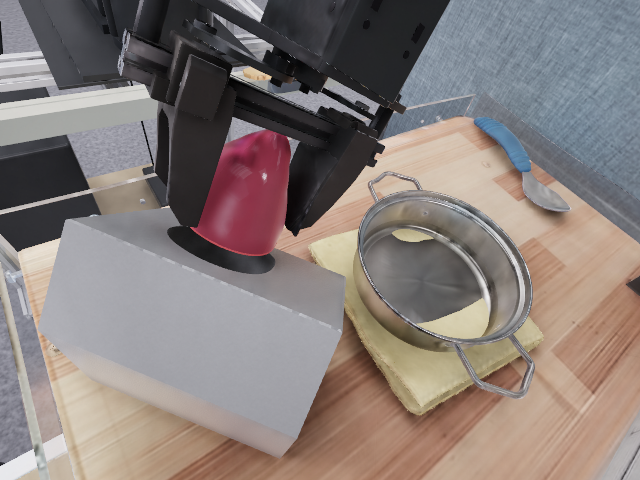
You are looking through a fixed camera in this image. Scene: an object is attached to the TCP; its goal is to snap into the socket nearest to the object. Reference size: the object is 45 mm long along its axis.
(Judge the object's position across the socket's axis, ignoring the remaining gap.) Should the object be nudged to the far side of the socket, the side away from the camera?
No
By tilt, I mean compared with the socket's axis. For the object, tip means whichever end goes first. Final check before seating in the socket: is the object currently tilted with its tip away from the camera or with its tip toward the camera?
It is tilted with its tip 8° away from the camera.
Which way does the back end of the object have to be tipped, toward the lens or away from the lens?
Away from the lens
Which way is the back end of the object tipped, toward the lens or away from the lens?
Toward the lens
